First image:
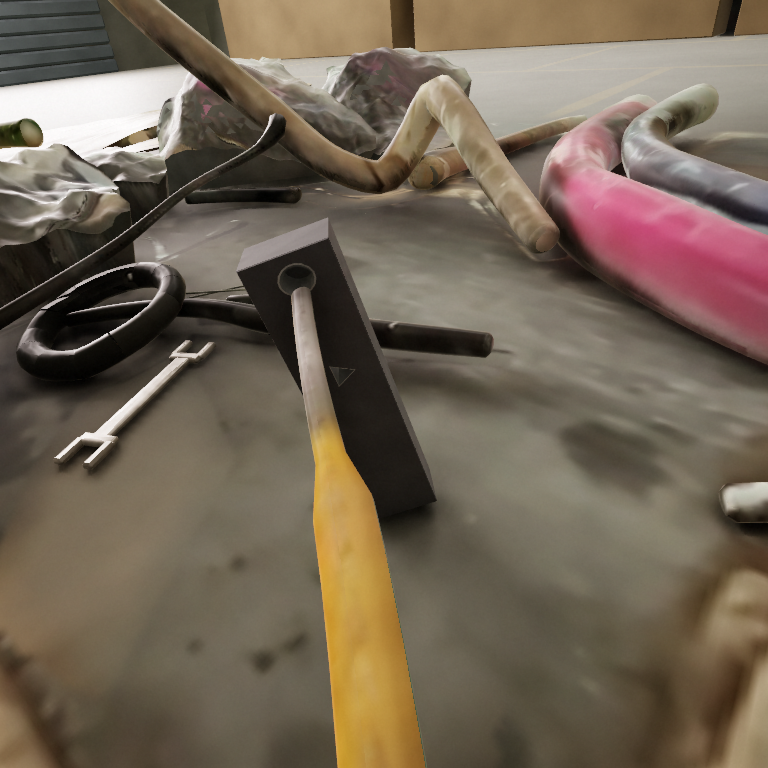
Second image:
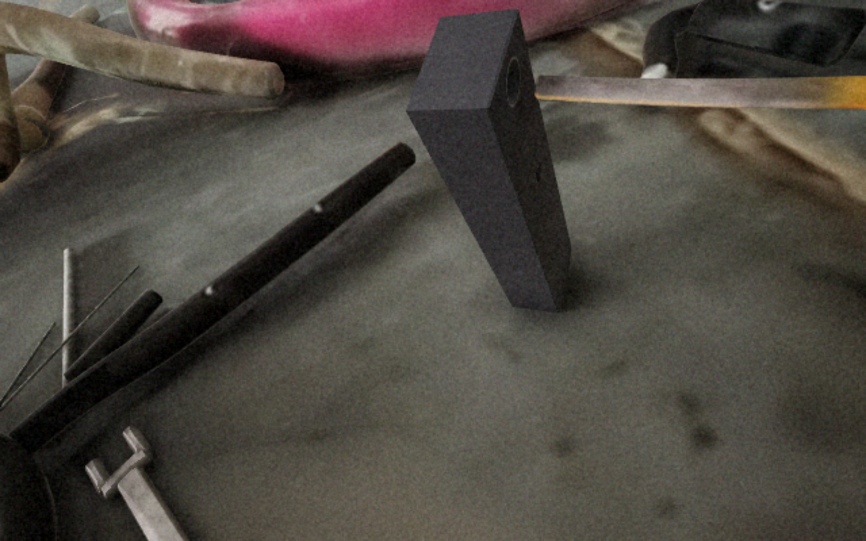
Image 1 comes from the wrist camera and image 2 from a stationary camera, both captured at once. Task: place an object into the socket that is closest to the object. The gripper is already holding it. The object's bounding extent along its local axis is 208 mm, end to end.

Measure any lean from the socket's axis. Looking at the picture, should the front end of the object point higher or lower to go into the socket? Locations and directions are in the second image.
lower
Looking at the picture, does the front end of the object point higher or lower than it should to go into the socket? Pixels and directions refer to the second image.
higher
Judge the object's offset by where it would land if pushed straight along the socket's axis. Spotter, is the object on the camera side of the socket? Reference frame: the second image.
No
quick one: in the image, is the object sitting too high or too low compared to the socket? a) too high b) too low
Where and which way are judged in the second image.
b
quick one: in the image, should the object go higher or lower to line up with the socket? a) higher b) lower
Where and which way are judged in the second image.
a
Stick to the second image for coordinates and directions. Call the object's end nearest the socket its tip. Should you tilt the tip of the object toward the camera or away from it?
away
